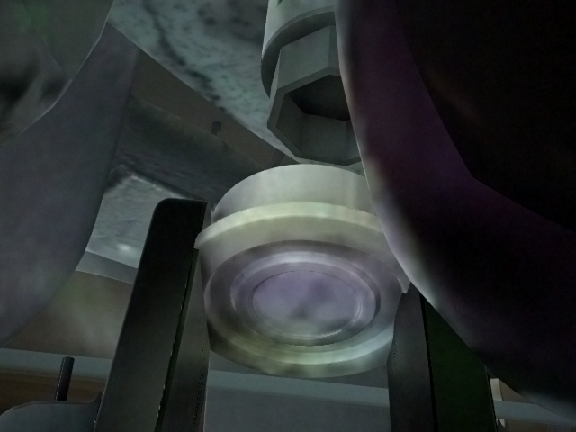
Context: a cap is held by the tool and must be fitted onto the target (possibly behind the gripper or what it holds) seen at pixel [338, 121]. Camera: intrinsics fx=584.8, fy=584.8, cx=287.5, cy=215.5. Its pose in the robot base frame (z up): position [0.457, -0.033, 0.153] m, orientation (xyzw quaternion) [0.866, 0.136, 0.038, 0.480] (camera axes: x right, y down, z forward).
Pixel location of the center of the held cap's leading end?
(307, 237)
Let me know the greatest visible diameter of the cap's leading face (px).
196
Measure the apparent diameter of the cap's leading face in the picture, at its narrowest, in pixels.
136
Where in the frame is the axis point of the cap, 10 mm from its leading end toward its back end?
(305, 291)
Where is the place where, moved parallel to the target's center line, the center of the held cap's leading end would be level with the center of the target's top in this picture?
(313, 128)
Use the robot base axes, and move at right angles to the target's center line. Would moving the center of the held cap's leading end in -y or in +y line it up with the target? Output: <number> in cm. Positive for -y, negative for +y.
-0.29
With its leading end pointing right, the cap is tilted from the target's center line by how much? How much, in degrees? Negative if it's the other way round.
-1
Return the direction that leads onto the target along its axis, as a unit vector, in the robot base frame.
[0.00, 0.00, -1.00]
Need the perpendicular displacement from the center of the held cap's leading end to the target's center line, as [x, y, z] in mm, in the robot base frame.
[3.3, 2.9, 0.0]
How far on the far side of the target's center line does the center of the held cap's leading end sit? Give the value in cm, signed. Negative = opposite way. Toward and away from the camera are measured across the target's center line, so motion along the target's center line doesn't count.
0.17
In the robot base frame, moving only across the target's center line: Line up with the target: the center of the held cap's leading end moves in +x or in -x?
+x
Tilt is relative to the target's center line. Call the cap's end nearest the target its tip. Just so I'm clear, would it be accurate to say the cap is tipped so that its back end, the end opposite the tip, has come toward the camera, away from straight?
Yes
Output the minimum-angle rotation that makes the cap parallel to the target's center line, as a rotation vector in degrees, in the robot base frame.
[13, 3, 0]
